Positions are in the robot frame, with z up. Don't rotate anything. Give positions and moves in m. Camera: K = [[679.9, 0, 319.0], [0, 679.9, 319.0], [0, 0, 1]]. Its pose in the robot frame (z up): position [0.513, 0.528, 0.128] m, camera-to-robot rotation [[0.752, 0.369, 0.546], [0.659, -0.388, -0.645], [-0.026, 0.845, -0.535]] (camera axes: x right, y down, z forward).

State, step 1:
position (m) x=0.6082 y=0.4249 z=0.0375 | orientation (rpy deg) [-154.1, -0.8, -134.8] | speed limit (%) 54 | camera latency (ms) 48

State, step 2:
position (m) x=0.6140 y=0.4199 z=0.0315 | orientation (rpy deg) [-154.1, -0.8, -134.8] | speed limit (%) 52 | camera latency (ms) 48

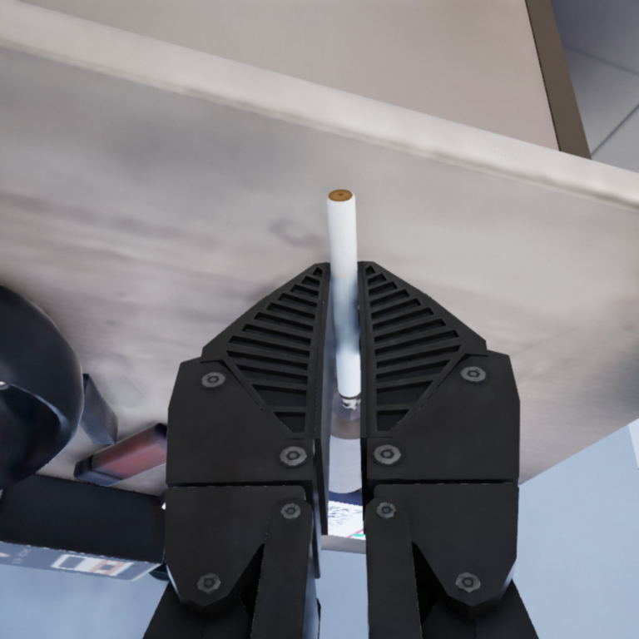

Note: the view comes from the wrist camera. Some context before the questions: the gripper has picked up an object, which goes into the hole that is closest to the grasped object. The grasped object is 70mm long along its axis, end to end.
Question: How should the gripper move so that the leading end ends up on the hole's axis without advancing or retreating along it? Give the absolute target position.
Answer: x=0.6137 y=0.4197 z=0.0295
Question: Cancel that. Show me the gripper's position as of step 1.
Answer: x=0.6082 y=0.4249 z=0.0375
